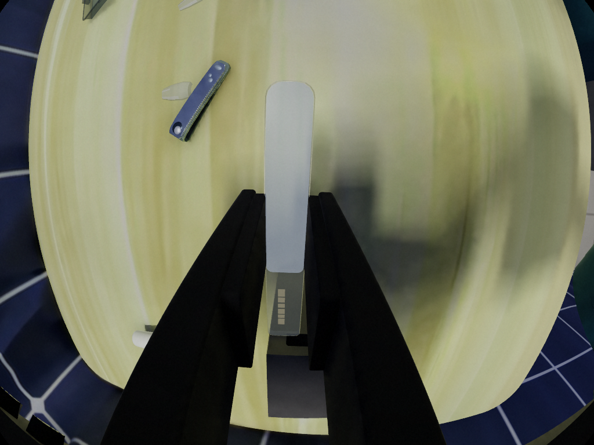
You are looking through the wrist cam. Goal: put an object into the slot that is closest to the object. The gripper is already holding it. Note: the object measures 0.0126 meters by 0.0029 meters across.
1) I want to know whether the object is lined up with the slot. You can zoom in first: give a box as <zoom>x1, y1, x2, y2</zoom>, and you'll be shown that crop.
<zoom>180, 210, 360, 390</zoom>
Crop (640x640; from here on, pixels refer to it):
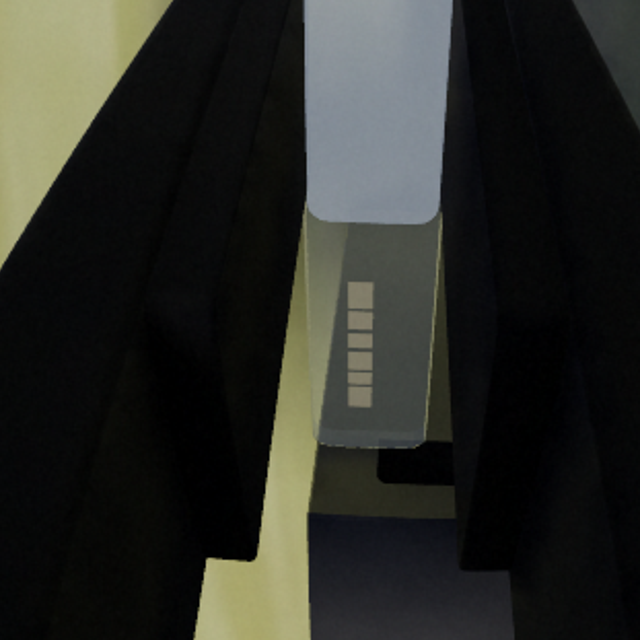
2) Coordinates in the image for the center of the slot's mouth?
[456, 462]
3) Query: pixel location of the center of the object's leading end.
[369, 439]
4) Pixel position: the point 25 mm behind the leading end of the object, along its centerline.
[371, 275]
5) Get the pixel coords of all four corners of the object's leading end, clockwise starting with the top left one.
[315, 428], [423, 432], [423, 450], [313, 446]
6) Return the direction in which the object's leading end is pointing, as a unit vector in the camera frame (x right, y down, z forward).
[-0.04, 0.91, 0.42]
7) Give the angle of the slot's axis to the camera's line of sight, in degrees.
49
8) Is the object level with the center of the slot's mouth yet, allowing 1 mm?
Yes
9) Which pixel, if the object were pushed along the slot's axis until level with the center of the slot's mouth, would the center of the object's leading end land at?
[368, 444]
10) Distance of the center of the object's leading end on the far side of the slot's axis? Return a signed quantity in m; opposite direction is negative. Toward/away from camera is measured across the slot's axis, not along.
0.0023
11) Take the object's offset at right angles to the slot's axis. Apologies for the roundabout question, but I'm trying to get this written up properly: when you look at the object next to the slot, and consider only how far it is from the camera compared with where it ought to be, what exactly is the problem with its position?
It's too far from the camera
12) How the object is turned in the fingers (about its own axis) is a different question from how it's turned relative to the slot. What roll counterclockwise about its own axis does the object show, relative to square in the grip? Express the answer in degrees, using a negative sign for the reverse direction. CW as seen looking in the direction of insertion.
0
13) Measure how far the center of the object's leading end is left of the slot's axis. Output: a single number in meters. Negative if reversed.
0.0099
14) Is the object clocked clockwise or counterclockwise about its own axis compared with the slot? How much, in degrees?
1° counterclockwise
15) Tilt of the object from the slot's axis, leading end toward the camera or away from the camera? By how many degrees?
11° away
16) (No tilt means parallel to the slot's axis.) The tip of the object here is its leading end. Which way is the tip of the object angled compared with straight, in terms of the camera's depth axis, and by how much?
Away from the camera, 11°
